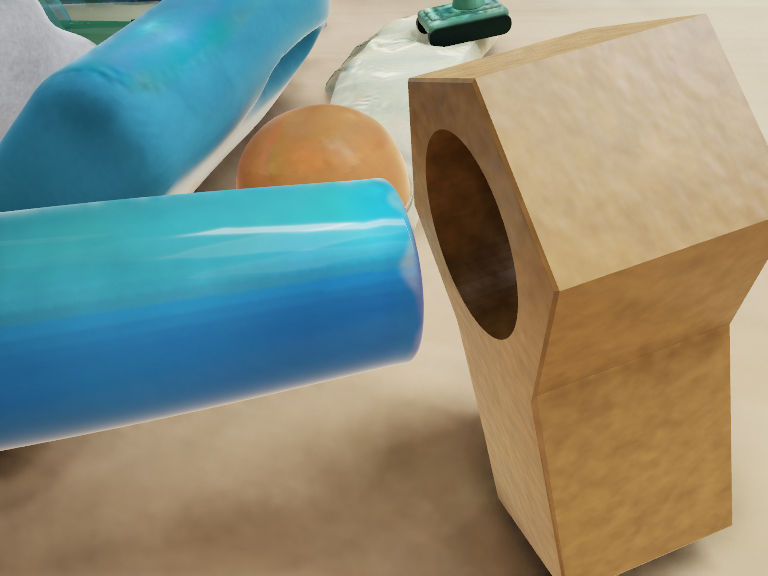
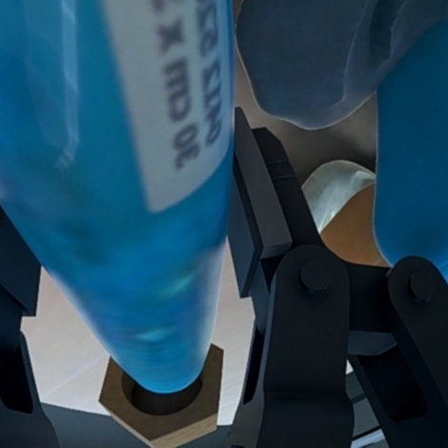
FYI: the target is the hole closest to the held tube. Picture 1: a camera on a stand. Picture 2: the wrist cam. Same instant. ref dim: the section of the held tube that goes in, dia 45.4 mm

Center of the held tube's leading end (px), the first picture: (394, 270)
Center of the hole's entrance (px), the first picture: (466, 236)
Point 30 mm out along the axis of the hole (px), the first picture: (340, 277)
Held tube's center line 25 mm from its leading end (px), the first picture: (288, 287)
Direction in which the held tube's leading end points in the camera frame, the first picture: [0.96, -0.15, 0.24]
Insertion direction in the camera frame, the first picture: [0.94, -0.31, 0.16]
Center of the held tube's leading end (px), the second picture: (166, 356)
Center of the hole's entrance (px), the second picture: (162, 377)
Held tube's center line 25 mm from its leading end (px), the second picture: (163, 345)
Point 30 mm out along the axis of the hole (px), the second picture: (156, 358)
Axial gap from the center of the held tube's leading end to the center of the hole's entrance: 17 mm
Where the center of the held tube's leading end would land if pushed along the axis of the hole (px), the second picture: (168, 367)
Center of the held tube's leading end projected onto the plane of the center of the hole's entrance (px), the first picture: (460, 249)
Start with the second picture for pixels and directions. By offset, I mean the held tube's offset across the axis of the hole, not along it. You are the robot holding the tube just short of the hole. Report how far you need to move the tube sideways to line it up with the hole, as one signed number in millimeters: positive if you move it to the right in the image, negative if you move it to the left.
-5 mm
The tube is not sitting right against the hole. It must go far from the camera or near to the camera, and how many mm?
Near to the camera, by 5 mm.
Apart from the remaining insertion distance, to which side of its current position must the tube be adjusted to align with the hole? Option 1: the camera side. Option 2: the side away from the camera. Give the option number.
1
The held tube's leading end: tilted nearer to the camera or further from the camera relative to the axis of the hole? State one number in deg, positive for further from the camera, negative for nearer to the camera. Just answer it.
+10.1
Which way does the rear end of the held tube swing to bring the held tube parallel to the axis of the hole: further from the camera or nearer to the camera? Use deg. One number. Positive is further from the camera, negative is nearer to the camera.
+10.1
